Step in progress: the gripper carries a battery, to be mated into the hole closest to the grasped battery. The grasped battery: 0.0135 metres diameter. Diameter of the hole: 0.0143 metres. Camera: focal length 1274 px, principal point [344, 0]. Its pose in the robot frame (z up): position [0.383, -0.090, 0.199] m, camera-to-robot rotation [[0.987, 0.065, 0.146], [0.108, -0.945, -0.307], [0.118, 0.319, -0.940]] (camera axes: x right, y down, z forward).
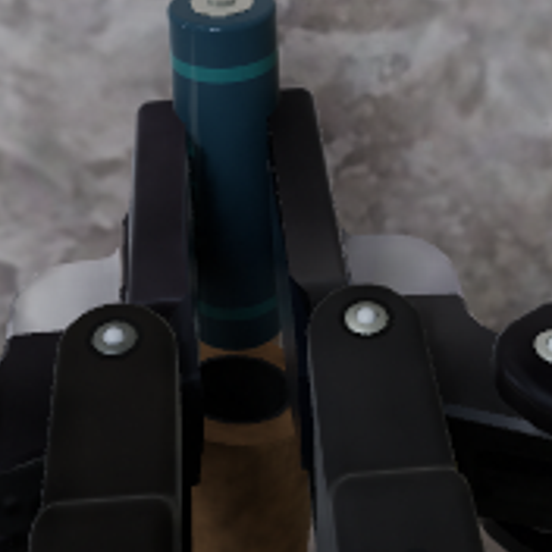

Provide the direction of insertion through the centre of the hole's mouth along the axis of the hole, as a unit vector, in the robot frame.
[0.00, -1.00, 0.00]
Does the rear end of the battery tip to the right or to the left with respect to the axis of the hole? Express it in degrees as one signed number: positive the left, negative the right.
7
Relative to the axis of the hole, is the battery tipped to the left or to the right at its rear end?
left
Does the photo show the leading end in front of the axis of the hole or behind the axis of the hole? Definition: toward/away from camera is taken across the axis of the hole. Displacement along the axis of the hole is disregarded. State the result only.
behind
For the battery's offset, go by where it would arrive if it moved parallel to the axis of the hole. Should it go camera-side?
Yes.
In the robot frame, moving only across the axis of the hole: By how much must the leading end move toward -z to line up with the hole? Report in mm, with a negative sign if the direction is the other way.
-4.1
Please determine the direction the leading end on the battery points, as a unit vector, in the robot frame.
[0.13, -0.99, -0.11]
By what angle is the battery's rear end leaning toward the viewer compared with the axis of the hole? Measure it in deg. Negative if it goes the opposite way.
7
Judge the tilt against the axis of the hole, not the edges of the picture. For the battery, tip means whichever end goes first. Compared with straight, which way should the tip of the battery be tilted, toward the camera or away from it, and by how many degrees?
Toward the camera, 7°
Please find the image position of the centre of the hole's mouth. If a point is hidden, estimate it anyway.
[237, 388]
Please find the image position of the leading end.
[238, 322]
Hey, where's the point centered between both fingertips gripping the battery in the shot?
[229, 153]
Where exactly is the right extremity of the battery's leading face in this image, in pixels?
[287, 321]
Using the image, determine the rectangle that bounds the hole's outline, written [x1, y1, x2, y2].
[185, 358, 289, 420]
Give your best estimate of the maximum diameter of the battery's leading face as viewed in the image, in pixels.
98 px
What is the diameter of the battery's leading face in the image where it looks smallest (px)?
63 px
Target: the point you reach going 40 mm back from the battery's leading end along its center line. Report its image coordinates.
[225, 69]
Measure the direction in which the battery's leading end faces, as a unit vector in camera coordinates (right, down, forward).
[0.01, 0.90, 0.43]
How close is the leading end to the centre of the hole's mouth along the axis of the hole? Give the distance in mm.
7.9 mm
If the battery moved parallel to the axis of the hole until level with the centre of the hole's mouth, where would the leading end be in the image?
[233, 370]
